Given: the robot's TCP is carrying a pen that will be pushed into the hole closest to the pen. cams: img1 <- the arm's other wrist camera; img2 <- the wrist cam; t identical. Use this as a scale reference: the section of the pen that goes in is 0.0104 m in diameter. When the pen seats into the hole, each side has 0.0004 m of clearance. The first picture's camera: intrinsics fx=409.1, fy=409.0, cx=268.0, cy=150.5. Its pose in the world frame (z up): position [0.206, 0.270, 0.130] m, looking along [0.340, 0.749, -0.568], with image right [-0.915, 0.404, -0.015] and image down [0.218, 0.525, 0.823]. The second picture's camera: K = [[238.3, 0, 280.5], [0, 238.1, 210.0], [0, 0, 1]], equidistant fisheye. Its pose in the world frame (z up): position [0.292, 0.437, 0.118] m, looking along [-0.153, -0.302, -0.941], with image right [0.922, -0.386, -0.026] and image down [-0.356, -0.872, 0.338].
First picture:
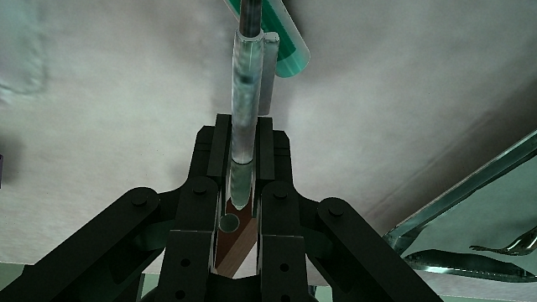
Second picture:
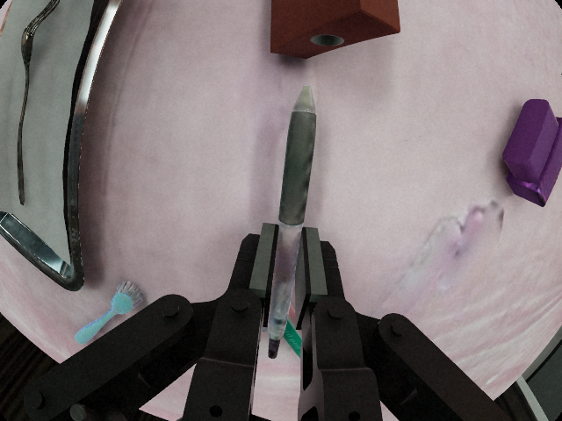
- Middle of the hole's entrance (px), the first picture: [228, 222]
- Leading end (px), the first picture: [239, 207]
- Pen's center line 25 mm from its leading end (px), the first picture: [240, 185]
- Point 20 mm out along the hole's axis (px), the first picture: [225, 207]
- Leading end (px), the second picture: [307, 86]
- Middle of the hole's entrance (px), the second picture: [327, 40]
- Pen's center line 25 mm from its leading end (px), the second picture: [299, 151]
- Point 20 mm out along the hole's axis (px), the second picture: [327, 89]
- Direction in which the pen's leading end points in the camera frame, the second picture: [0.10, -0.94, -0.33]
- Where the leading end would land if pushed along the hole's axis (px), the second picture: [307, 39]
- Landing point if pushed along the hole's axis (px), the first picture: [241, 222]

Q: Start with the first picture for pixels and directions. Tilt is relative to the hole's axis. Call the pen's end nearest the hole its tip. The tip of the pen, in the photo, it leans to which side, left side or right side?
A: left

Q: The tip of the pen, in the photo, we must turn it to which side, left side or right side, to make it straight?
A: right

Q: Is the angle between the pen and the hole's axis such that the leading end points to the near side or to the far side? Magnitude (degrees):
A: 1.5° to the far side

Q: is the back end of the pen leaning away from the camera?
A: no

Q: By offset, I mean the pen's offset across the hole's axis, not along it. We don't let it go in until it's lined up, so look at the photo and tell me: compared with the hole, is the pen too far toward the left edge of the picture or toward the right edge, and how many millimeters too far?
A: Toward the right edge, 7.2 mm
